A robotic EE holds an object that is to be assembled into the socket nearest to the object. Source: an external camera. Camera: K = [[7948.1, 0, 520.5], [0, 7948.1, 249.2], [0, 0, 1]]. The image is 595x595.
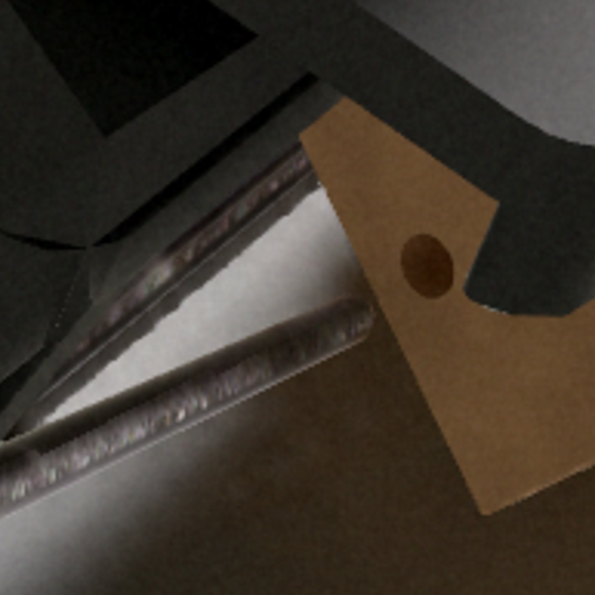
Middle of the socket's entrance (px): [427, 266]
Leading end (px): [359, 314]
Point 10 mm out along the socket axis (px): [346, 301]
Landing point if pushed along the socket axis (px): [418, 289]
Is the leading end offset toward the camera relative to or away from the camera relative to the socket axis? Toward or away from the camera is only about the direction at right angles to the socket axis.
Away
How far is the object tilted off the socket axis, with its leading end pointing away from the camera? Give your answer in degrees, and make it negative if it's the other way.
17
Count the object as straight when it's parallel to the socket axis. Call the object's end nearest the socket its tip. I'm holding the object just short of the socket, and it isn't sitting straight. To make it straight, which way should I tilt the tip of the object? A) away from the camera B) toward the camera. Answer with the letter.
B
